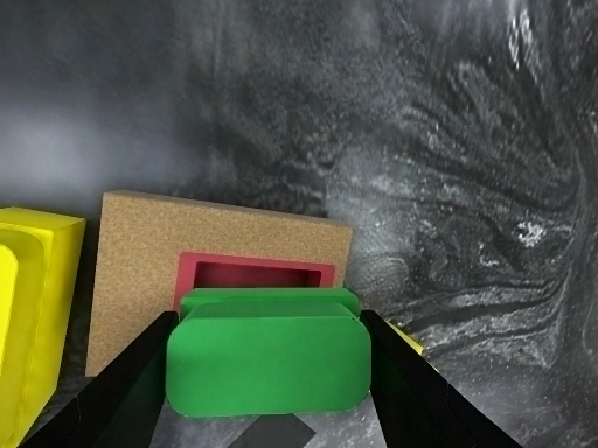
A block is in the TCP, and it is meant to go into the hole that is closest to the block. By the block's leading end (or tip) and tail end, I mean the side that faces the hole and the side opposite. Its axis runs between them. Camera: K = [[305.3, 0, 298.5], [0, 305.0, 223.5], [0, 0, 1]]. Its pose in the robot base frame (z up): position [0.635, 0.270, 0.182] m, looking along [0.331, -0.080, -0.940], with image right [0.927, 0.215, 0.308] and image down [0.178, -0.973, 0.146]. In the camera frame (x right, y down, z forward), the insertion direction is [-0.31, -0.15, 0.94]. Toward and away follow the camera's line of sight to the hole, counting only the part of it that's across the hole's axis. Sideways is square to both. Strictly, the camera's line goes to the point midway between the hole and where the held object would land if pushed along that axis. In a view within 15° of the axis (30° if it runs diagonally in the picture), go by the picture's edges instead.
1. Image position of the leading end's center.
[270, 326]

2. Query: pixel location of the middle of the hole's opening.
[258, 297]

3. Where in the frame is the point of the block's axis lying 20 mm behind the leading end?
[271, 343]

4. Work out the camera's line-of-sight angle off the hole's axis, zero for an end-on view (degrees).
24°

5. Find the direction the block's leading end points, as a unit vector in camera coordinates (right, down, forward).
[-0.10, 0.03, 0.99]

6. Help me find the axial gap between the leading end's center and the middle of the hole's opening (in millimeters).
32.1 mm

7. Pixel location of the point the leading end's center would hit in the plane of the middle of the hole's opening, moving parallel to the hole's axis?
[257, 297]

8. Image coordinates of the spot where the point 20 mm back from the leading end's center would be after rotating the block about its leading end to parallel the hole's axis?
[283, 352]

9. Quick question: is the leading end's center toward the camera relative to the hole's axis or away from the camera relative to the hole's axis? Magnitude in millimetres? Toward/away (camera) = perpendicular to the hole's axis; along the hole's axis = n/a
toward, 0.6 mm

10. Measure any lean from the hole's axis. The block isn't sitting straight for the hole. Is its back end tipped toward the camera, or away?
Toward

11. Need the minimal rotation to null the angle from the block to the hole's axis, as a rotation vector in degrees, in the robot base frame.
[8, 14, 0]

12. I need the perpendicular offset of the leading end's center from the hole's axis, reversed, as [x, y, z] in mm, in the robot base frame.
[0.9, 0.0, 0.0]

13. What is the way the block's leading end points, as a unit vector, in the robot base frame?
[0.24, -0.13, -0.96]

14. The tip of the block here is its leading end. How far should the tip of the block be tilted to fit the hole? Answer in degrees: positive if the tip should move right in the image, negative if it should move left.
-7°

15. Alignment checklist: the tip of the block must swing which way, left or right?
left

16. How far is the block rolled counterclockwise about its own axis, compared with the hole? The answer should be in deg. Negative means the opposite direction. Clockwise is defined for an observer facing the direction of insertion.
7
